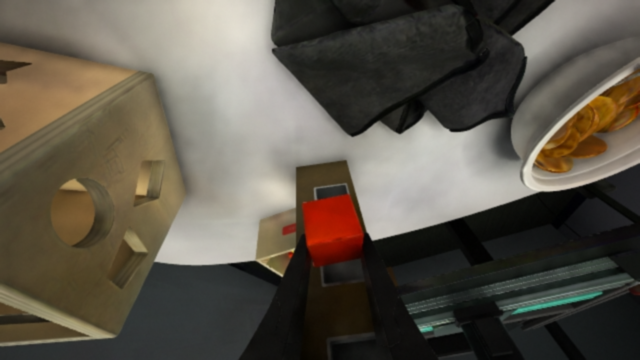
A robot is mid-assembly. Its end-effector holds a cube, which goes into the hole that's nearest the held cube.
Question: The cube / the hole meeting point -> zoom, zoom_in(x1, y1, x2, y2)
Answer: zoom_in(290, 200, 420, 330)
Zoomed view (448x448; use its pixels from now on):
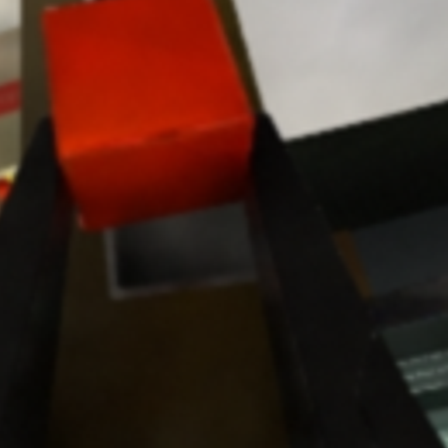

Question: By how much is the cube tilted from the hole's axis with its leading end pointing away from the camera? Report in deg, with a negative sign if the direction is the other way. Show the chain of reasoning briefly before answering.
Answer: If it were straight, the cube would be seen about 27° from end-on
It's seen about 28° from end-on
Its back end leans 28 - 27 = 1° away from the camera, so its leading end points towards the camera
Answer: -1

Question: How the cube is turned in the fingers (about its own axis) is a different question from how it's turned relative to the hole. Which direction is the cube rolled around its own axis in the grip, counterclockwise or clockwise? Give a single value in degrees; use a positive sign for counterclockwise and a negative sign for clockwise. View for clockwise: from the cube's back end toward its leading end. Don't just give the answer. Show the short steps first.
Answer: Across its leading end, its midline runs from (72, 160) to (225, 129)
Square in the fingers, that would run from (72, 146) to (228, 142)
So it's rolled about 11° counterclockwise
Answer: 11

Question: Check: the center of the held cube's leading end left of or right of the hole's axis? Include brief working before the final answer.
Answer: Leading end at (149, 144), hole at (181, 207)
Gap along the axis ≈ 30.7 mm
Pushed straight in, it lands at (158, 211)
Its miss has a component of 23.4 px left
Scale that way ≈ 4.53 px/mm
Offset = 23.4 / 4.53 = 5.2 mm
Answer: Left

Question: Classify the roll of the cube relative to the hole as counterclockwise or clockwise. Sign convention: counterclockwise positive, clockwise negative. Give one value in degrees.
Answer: 4

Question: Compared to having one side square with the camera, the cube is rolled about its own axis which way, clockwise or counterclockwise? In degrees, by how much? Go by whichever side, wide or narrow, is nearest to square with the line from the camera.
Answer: 5° counterclockwise

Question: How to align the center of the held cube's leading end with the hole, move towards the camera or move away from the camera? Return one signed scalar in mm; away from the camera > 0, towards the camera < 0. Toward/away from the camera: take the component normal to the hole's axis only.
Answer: 0.4

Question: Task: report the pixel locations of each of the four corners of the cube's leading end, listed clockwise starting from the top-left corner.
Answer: (64, 95), (206, 67), (248, 201), (82, 235)

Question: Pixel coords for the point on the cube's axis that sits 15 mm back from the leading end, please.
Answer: (144, 103)

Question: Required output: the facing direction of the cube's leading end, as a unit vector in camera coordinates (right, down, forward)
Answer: [0.11, 0.70, 0.71]
